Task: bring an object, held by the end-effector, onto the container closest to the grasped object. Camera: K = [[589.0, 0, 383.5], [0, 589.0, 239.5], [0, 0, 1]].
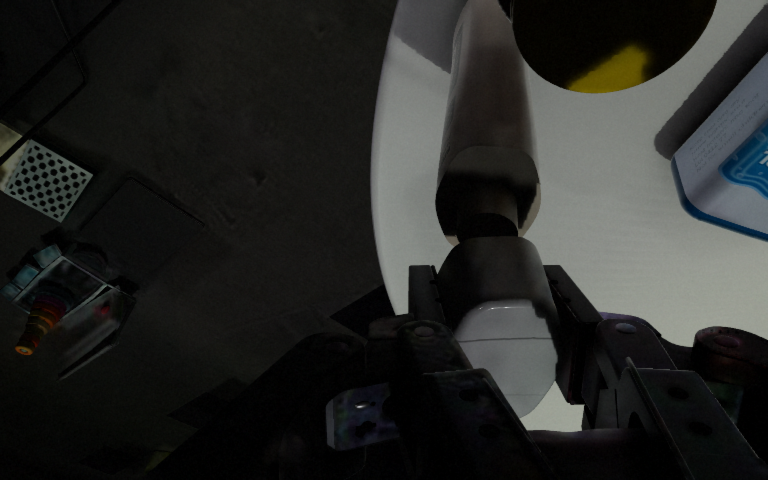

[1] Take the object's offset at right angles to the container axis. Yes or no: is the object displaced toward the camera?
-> No

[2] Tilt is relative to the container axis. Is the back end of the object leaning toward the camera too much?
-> Yes

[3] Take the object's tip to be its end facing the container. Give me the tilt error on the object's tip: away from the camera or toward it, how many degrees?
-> Away from the camera, 9.4°

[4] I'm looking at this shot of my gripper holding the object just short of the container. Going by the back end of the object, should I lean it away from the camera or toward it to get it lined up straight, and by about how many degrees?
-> Away from the camera, 9.4°

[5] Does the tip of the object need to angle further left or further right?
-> Further right

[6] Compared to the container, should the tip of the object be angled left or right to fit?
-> Right.

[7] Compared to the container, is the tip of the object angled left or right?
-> Left.
